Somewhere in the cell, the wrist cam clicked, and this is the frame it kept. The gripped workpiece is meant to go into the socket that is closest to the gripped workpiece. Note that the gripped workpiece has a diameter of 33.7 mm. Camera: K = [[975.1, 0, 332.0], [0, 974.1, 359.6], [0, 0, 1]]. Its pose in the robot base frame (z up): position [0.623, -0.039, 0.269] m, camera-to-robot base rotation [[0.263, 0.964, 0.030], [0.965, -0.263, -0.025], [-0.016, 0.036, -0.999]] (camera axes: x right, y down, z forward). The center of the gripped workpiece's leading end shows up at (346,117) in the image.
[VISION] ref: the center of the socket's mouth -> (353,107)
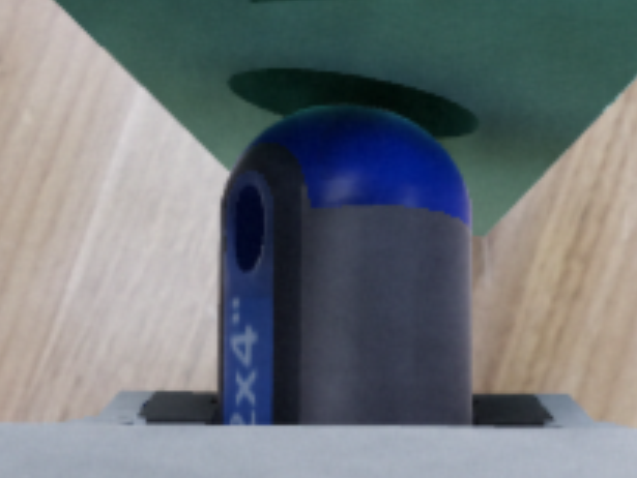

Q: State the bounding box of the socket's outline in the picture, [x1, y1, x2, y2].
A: [227, 68, 479, 138]
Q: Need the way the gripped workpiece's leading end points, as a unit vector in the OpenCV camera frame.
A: [0.01, -1.00, 0.09]
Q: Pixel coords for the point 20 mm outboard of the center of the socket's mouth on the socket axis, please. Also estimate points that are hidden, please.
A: (329,252)
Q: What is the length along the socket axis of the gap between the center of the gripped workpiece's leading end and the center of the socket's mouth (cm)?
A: 0.16
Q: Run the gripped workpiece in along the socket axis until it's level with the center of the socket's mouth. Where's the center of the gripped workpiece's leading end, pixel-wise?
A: (348,105)
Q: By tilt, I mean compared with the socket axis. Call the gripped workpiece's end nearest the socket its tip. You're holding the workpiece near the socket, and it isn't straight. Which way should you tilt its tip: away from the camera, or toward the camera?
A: toward
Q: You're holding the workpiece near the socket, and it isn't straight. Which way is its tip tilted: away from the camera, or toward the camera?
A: away
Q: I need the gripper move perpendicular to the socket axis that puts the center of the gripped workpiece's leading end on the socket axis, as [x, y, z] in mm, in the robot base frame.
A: [0.3, 0.7, -0.7]
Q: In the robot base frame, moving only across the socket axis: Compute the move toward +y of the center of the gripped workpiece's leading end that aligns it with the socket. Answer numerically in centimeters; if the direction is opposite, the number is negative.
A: +0.07
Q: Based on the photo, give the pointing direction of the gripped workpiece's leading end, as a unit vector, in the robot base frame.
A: [-0.96, 0.27, -0.13]
